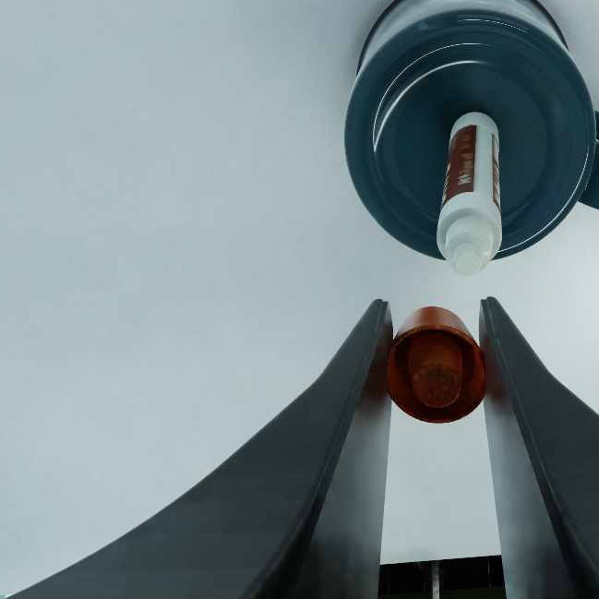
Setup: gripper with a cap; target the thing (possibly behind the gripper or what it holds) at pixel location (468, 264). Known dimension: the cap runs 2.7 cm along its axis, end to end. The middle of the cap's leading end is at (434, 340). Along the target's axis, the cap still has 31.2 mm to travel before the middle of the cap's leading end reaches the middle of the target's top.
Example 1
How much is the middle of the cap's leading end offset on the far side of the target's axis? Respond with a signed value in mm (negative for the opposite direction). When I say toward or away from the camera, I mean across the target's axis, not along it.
1.7

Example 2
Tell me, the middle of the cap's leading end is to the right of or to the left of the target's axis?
left

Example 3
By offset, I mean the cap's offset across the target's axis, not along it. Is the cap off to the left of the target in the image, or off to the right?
It's off to the left.

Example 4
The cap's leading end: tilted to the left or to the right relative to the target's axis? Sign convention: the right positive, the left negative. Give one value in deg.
1.1

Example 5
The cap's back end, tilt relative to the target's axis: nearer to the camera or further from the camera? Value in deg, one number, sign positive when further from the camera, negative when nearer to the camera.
-14.2

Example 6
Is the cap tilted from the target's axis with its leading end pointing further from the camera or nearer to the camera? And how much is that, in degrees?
further, 14.2°

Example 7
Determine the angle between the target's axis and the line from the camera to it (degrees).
26.2°

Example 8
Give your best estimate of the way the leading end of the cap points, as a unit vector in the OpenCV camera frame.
[0.01, -0.33, 0.94]

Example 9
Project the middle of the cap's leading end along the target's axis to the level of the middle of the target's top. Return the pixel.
(436, 271)

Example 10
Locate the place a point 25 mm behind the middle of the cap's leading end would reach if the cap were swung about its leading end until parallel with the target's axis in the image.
(432, 416)
